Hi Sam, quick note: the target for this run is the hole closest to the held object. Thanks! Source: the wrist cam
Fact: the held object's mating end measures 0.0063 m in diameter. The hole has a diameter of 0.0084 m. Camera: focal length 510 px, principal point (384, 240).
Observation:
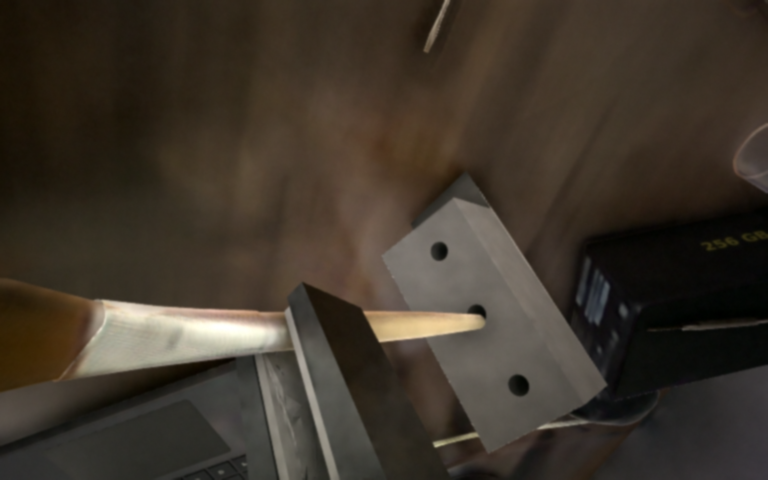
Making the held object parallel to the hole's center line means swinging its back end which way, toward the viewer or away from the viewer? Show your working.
If it were straight, the held object would be seen about 24° from end-on
It's seen about 18° from end-on
Its back end leans 24 - 18 = 6° toward the viewer, so its leading end points away from the viewer
So: away
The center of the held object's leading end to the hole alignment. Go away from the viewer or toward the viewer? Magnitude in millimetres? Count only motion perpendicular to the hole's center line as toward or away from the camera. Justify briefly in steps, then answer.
Leading end at (480, 321), hole at (476, 314)
Gap along the axis ≈ 6.8 mm
Pushed straight in, it lands at (486, 320)
Its miss has a component of 9.0 px toward the viewer
Scale that way ≈ 2.28 px/mm
Offset = 9.0 / 2.28 = 3.9 mm
So: 3.9 mm away
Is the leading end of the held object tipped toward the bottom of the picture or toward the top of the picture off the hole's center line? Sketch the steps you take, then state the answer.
Leading end at (480, 321)
50 mm back along its center line: (429, 324)
If it were straight, that would be at (415, 331)
The difference has a component of 5.7 px toward the top of the picture
At about 3.27 px/mm, that's 5.7 / 3.27 = 1.7 mm
Its back end leans asin(1.7 / 50) = 2° that way, so its leading end points toward the bottom of the picture
So: down
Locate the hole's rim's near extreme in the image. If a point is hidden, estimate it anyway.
(486, 313)
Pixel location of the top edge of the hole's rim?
(474, 304)
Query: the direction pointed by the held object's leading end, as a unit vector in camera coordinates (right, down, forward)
[0.47, 0.12, 0.87]
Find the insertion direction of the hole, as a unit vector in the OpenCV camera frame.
[0.56, 0.07, 0.83]
